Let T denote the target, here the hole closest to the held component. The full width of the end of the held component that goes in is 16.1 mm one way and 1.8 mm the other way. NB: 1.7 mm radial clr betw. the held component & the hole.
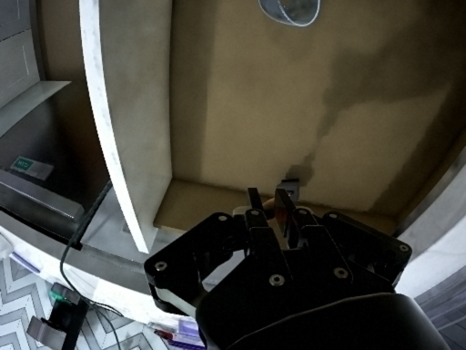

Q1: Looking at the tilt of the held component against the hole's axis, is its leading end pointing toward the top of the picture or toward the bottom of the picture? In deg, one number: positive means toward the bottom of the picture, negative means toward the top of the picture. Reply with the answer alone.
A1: 0.1

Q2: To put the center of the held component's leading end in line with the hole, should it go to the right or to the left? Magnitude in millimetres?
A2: left, 0.9 mm

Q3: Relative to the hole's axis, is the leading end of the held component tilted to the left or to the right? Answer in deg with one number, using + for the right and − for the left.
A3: 0.9

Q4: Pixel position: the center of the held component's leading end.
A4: x=286, y=192

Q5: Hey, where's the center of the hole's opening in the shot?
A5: x=287, y=192

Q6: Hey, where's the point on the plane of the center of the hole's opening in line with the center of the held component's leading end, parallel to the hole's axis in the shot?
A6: x=287, y=191

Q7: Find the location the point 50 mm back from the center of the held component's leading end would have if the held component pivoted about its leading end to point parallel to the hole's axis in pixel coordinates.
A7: x=281, y=198

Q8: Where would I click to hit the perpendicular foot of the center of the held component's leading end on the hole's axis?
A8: x=285, y=193
